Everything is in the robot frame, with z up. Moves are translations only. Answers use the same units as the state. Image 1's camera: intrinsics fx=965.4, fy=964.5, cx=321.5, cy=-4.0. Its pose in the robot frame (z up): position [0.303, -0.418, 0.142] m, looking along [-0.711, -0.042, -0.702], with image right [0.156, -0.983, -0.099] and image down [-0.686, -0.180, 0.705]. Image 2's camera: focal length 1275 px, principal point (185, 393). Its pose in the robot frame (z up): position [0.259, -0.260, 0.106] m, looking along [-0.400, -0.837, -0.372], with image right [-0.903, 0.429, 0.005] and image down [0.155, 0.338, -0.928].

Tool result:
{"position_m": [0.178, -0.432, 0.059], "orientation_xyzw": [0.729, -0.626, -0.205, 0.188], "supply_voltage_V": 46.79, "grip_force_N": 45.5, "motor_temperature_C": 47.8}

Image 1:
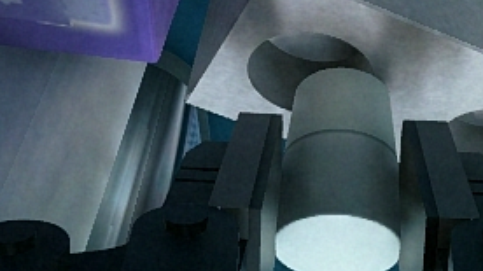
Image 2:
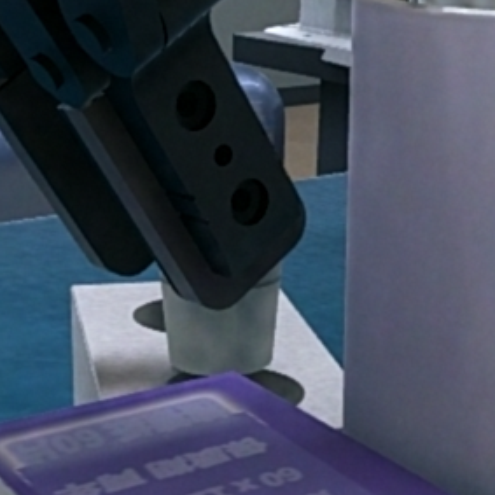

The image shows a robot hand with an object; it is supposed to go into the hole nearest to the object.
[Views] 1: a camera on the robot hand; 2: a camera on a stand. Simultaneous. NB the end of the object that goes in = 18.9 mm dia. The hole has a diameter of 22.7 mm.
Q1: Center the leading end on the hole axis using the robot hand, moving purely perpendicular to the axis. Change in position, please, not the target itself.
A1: [0.001, 0.006, 0.000]
